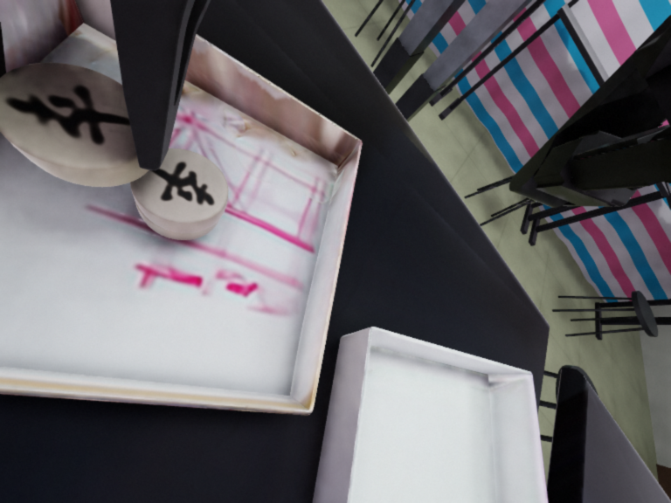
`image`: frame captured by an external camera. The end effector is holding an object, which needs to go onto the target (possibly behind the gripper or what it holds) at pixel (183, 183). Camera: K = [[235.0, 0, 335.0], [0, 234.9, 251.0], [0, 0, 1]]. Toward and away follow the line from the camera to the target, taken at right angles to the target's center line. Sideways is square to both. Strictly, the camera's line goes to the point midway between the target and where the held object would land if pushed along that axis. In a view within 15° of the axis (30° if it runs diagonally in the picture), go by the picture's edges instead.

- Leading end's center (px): (96, 141)
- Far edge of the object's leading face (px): (80, 95)
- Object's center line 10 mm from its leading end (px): (80, 115)
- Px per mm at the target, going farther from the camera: 3.0
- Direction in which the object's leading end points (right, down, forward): [-0.49, 0.20, 0.85]
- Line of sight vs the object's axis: 33.3 degrees
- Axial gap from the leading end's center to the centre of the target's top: 4.7 mm
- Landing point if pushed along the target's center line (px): (102, 152)
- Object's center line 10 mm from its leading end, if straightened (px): (80, 113)
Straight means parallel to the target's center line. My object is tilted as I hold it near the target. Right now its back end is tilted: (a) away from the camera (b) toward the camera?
b
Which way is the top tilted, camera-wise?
Toward the camera.
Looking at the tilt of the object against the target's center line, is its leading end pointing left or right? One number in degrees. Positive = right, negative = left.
1.3
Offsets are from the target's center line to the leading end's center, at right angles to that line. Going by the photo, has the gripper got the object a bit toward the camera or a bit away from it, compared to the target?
A bit away from the camera, 11.8 mm.
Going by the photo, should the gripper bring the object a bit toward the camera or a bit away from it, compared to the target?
A bit toward the camera, 11.8 mm.
